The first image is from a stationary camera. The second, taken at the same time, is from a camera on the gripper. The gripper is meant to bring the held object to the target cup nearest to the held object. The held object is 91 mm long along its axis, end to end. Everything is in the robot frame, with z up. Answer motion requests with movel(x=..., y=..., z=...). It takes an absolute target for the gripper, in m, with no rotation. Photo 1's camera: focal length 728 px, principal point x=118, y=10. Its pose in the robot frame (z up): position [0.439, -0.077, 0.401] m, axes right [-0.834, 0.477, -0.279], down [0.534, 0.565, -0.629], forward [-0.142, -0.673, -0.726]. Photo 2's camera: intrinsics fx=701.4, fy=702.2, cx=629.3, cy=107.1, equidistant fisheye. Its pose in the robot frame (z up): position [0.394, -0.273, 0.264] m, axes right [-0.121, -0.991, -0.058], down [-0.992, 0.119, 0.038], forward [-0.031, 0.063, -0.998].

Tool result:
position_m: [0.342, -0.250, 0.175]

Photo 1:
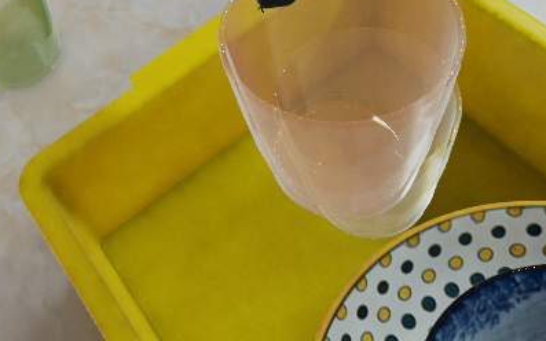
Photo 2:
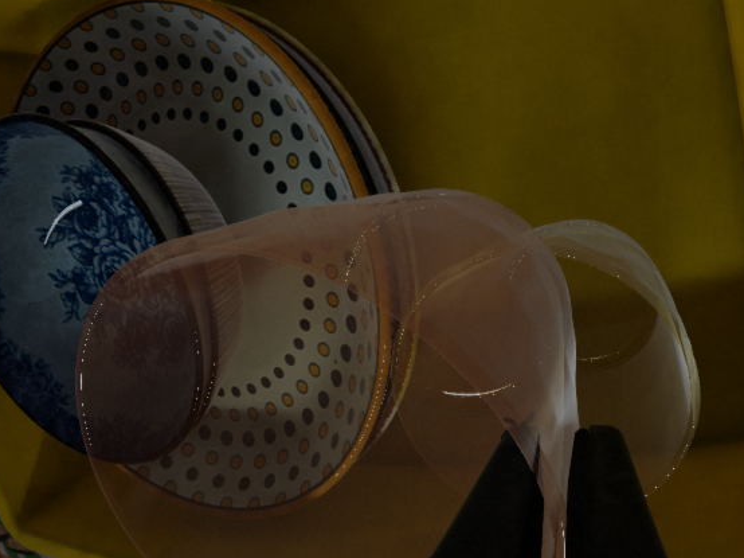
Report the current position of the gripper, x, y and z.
[0.342, -0.250, 0.175]

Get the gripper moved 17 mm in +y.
movel(x=0.342, y=-0.233, z=0.175)

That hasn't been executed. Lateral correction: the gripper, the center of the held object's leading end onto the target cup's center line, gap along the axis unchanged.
movel(x=0.314, y=-0.268, z=0.175)
